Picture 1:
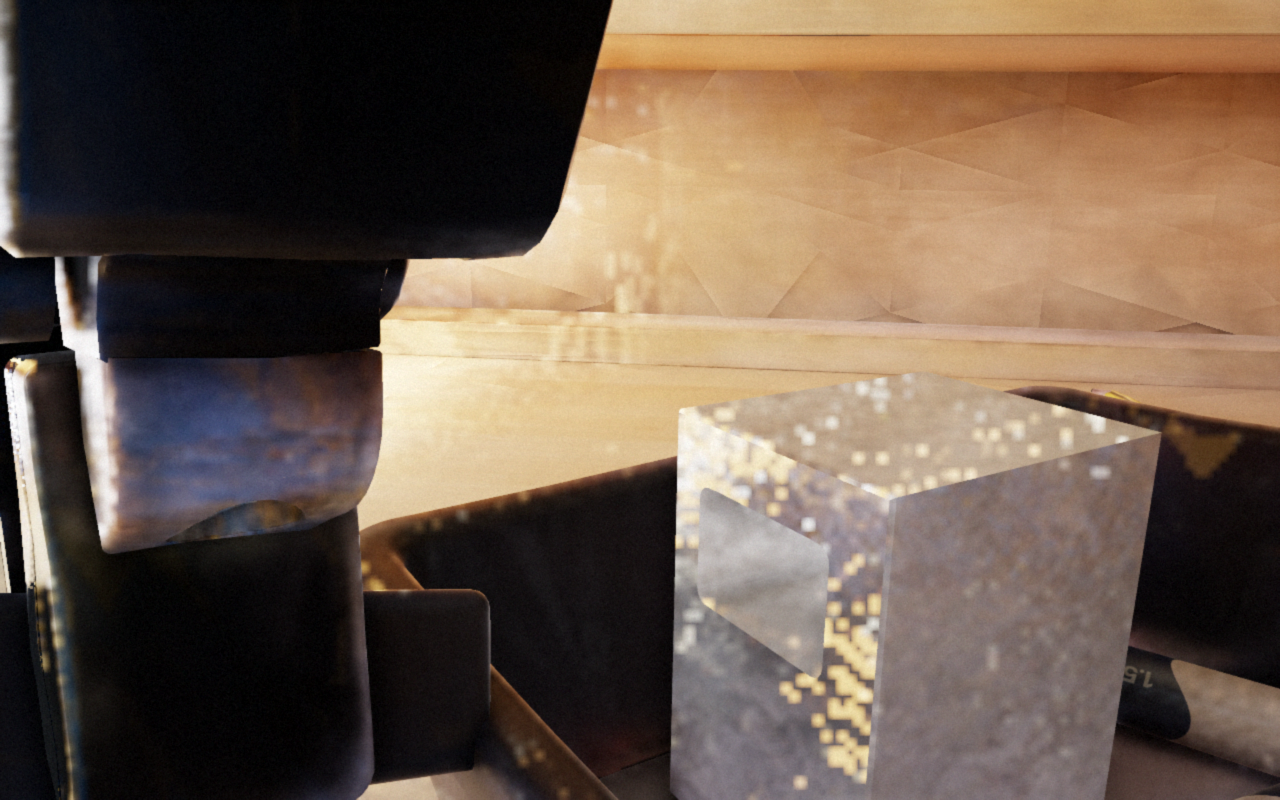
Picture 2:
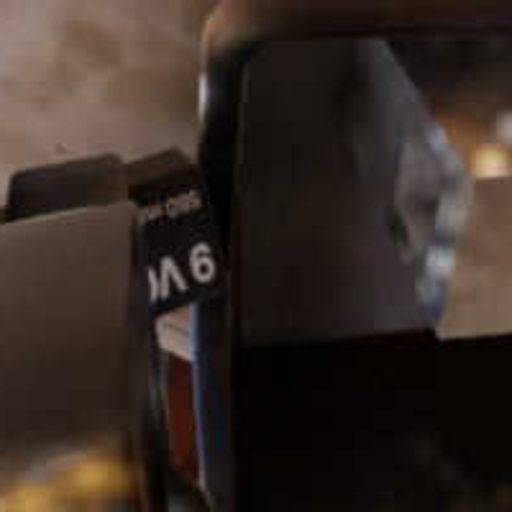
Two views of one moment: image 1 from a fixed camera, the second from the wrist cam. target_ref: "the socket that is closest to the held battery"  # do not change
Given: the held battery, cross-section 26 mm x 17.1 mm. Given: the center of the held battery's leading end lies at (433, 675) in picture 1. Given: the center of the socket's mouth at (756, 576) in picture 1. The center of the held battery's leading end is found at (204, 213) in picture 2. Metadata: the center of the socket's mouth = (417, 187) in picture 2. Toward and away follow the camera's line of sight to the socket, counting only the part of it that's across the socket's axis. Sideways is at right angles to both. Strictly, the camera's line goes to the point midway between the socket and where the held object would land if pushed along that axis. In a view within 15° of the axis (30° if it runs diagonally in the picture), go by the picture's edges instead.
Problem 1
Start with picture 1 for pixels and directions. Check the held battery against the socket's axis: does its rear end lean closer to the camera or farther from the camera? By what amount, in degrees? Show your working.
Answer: If it were straight, the held battery would be seen about 74° from end-on
It's seen about 61° from end-on
Its rear end leans 74 - 61 = 13° closer to the camera, so its leading end points farther from the camera
Answer: closer, 13 degrees
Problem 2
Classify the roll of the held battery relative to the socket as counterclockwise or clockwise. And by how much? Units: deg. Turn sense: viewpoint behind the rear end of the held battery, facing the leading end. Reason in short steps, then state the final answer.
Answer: Across its leading end, its midline runs from (432, 758) to (433, 595)
Matched to the socket, that would run from (416, 748) to (449, 600)
So it's rolled about 24° counterclockwise
Answer: counterclockwise, 24 degrees
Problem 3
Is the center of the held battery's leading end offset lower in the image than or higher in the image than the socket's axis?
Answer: lower
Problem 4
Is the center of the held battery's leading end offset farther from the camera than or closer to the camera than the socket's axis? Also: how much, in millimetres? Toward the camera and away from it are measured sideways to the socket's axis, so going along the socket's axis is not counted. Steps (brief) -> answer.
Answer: Picture 1: leading end at (433, 675), socket at (756, 576)
Picture 2: leading end at (204, 213), socket at (417, 187)
Let g be the gap along the axis, d the offset away from picture 1's camera, and s the offset downward in picture 1
s ≈ 1.0 mm
In picture 1 it looks 36.1 mm out along the axis: 0.82 g + 0.58 d = 36.1
In picture 2 it looks 2.3 mm across the axis (down is positive): -0.97 d - 0.24 s = 2.3
Solving: g = 45.9 mm, d = -2.6 mm
Answer: closer, 2.6 mm
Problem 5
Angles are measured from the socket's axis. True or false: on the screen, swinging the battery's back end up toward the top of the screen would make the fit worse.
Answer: True
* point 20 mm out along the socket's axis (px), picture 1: (628, 611)
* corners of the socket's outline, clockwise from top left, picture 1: (700, 483), (830, 549), (821, 684), (696, 598)
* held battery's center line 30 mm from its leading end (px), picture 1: (123, 697)
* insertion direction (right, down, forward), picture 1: [0.85, -0.12, 0.51]
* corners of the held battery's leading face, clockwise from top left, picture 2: (178, 143), (203, 165), (232, 291), (204, 256)
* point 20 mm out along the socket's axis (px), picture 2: (326, 193)
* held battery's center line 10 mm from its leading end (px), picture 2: (159, 230)
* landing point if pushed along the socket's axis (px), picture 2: (416, 198)
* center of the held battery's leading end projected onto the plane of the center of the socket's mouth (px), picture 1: (769, 580)
